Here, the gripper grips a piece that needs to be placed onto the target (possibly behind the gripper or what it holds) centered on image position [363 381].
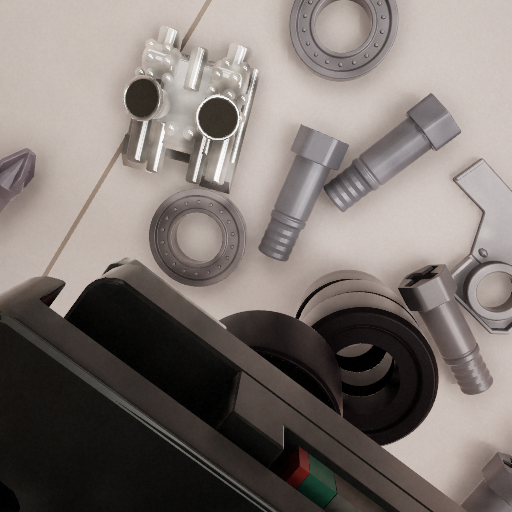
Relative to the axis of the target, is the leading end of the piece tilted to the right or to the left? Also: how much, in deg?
1 degree right

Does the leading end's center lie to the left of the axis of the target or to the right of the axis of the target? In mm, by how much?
29.2 mm left

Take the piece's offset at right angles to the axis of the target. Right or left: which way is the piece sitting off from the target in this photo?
left

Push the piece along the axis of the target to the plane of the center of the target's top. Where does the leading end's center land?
[266, 369]

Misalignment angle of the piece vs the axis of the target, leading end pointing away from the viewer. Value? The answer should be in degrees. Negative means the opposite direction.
-11

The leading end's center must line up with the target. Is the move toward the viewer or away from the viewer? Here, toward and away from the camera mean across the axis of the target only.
Away

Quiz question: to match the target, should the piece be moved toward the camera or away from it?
Away from it

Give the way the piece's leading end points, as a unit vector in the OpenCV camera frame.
[0.14, -0.33, 0.93]

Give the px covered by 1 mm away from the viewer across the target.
3.2

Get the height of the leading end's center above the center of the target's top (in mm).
6.6

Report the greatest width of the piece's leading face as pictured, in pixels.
152

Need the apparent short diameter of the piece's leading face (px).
130
